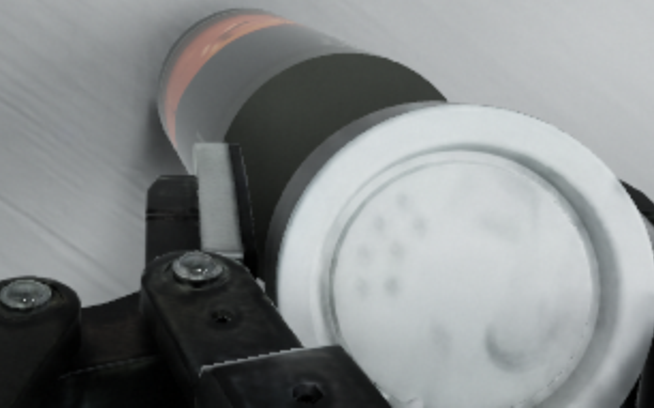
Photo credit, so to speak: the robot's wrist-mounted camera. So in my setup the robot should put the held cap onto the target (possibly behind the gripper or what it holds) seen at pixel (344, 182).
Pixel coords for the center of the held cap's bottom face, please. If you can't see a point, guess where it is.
(434,271)
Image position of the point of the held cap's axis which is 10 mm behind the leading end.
(459,289)
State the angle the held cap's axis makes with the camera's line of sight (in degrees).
18°
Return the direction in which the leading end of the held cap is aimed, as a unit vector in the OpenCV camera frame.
[0.03, -0.01, 1.00]
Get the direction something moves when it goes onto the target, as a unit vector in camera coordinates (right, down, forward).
[-0.06, -0.15, 0.99]
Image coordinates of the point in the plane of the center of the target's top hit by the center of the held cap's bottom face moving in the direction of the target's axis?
(343,185)
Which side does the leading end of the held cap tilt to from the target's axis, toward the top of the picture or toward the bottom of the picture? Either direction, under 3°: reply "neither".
down
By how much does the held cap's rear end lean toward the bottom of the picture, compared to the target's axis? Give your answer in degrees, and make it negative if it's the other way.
-8
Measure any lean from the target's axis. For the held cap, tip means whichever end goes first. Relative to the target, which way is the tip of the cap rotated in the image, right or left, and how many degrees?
Right, 5 degrees
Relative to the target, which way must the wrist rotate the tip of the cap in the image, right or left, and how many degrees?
Left, 5 degrees
